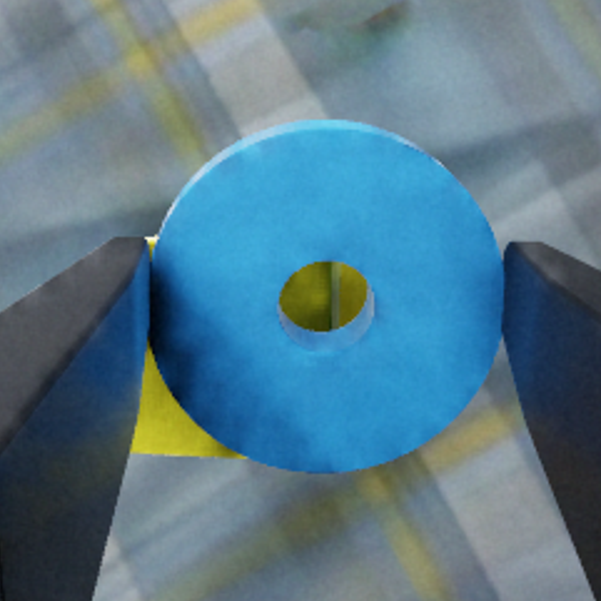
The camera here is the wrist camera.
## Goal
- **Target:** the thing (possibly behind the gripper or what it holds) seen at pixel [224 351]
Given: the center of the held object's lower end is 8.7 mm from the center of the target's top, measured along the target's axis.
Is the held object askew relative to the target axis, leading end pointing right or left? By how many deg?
8 degrees left

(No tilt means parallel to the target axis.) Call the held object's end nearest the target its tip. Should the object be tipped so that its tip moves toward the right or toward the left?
Its tip should move toward the right.

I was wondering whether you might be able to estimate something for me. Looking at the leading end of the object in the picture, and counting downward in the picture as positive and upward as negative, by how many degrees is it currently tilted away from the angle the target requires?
-14°

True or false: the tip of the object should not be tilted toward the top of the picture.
True

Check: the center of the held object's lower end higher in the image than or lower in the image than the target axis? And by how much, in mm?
10.0 mm higher

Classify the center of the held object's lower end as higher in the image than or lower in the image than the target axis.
Higher
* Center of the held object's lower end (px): [321, 286]
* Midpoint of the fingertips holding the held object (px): [316, 280]
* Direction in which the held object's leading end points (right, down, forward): [-0.03, -0.18, 0.98]
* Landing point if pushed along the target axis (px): [325, 280]
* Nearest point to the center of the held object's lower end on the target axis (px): [212, 362]
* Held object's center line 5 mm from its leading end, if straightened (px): [319, 290]
